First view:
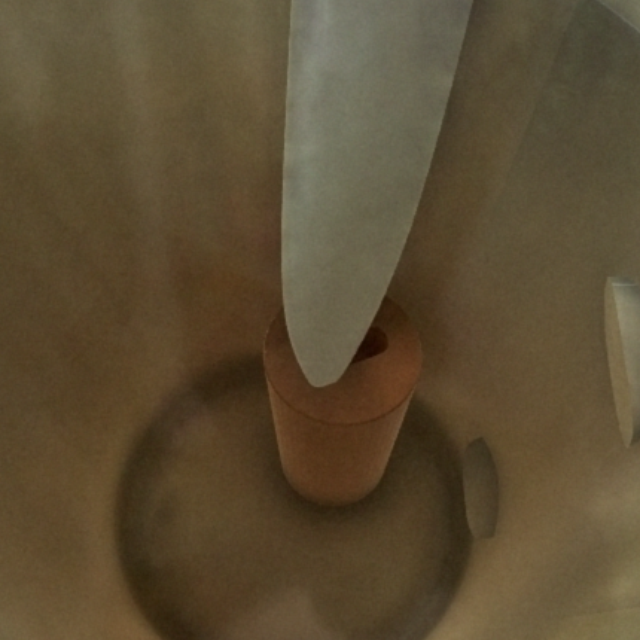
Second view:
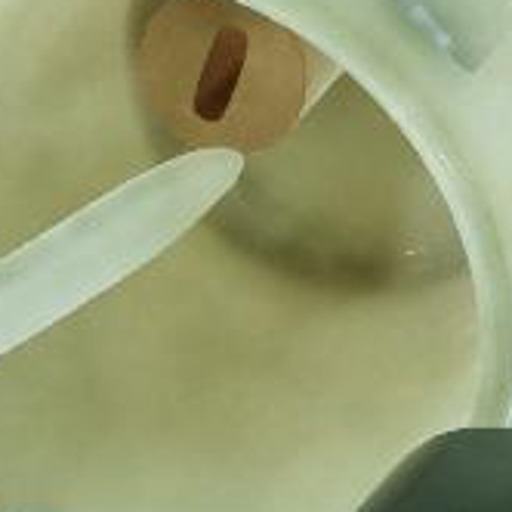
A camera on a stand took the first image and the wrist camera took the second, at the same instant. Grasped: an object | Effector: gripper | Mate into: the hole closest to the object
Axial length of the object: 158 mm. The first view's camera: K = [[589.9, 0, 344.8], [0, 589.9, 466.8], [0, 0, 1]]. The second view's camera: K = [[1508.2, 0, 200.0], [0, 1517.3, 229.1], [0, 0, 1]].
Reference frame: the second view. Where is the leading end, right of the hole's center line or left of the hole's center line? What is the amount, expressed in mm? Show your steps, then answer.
Leading end at (236, 163), hole at (220, 74)
Gap along the axis ≈ 8.7 mm
Pushed straight in, it lands at (258, 139)
Its miss has a component of 39.2 px right
Scale that way ≈ 7.23 px/mm
Offset = 39.2 / 7.23 = 5.4 mm
So: right, 5.4 mm

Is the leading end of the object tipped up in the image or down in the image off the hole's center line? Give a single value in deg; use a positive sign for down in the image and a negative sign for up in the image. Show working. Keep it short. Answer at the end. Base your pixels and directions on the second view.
Leading end at (236, 163)
50 mm back along its center line: (46, 274)
If it were straight, that would be at (71, 343)
The difference has a component of 62.7 px up in the image
At about 9.03 px/mm, that's 62.7 / 9.03 = 6.9 mm
Its tail end leans asin(6.9 / 50) = 8° that way, so its leading end points down in the image
So: 8

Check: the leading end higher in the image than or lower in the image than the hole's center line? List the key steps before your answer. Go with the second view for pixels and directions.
Leading end at (236, 163), hole at (220, 74)
Gap along the axis ≈ 8.7 mm
Pushed straight in, it lands at (258, 139)
Its miss has a component of 60.2 px down in the image
Scale that way ≈ 7.19 px/mm
Offset = 60.2 / 7.19 = 8.4 mm
So: lower

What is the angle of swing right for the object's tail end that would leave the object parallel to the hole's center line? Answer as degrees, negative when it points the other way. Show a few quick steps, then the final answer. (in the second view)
Leading end at (236, 163)
50 mm back along its center line: (46, 274)
If it were straight, that would be at (71, 343)
The difference has a component of 24.8 px left
At about 9.34 px/mm, that's 24.8 / 9.34 = 2.7 mm
Its tail end leans asin(2.7 / 50) = 3° that way, so its leading end points right
So: 3

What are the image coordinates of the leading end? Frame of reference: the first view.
(322, 382)

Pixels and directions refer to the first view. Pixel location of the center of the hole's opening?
(343, 350)

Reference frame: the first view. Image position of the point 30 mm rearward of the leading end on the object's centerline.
(353, 179)

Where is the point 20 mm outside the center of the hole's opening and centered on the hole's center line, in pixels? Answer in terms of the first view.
(350, 264)

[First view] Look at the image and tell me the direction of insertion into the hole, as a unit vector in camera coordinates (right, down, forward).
[-0.05, 0.30, 0.95]

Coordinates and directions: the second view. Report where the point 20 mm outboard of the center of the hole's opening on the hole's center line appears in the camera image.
(163, 126)

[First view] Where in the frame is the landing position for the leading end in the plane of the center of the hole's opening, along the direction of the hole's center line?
(321, 410)

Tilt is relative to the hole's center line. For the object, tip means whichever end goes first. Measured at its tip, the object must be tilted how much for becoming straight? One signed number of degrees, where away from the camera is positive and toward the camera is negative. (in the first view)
+8°

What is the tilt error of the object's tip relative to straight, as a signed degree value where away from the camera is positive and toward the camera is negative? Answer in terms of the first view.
-8°
